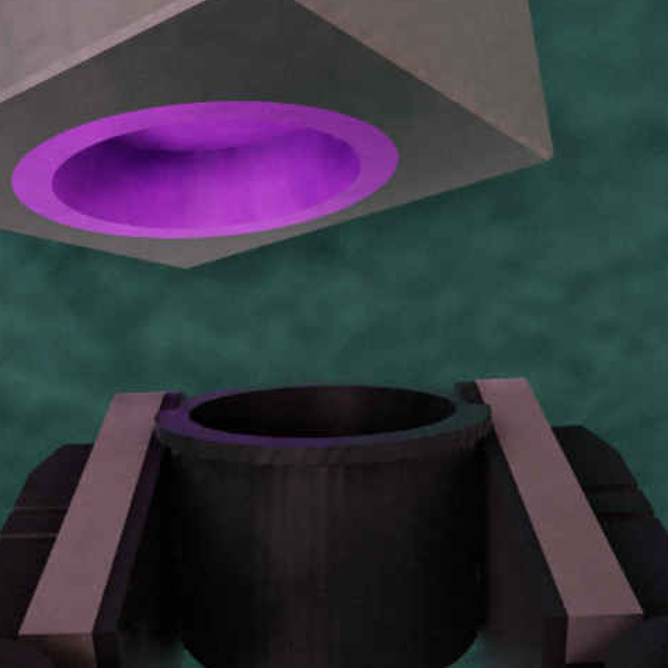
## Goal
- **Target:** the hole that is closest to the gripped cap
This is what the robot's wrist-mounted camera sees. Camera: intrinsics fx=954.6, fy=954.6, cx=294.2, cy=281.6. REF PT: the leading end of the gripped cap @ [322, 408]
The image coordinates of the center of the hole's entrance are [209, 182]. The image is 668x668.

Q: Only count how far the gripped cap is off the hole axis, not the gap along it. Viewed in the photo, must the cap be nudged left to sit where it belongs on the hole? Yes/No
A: Yes

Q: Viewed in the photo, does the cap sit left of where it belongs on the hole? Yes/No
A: No

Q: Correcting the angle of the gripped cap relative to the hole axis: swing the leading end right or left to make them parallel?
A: Left

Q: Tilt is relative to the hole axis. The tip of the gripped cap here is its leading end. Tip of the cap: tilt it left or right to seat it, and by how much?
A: Left by 3°

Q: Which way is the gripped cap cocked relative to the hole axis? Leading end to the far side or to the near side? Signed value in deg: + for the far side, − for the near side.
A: -17

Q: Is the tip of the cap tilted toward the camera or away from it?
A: toward

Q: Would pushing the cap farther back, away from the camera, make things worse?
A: No

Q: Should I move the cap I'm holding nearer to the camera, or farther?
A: I should move it farther.

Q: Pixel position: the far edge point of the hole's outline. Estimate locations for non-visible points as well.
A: [219, 226]

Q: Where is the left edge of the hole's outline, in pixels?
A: [55, 195]

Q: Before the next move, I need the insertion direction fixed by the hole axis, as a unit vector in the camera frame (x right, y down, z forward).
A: [-0.10, -0.97, 0.23]

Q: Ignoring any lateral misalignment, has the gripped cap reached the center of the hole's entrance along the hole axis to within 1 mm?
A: No

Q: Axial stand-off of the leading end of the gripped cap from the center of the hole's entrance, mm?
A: 25.8 mm

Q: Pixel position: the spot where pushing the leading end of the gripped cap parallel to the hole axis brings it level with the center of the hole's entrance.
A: [295, 154]
